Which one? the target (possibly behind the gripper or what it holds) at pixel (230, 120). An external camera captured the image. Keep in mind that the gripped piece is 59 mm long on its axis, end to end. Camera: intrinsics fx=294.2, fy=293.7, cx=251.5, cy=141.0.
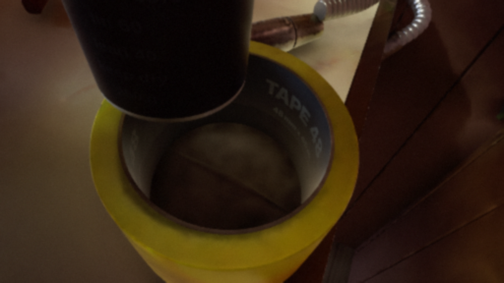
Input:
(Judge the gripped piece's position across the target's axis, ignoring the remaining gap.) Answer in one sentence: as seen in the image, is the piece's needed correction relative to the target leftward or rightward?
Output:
Its needed correction is rightward.
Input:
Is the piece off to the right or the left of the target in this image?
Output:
The left
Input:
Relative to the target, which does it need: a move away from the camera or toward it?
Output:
toward
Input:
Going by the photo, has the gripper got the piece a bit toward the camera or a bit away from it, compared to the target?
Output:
A bit away from the camera, 16.0 mm.
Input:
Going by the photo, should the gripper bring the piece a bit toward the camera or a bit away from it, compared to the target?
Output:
A bit toward the camera, 16.0 mm.
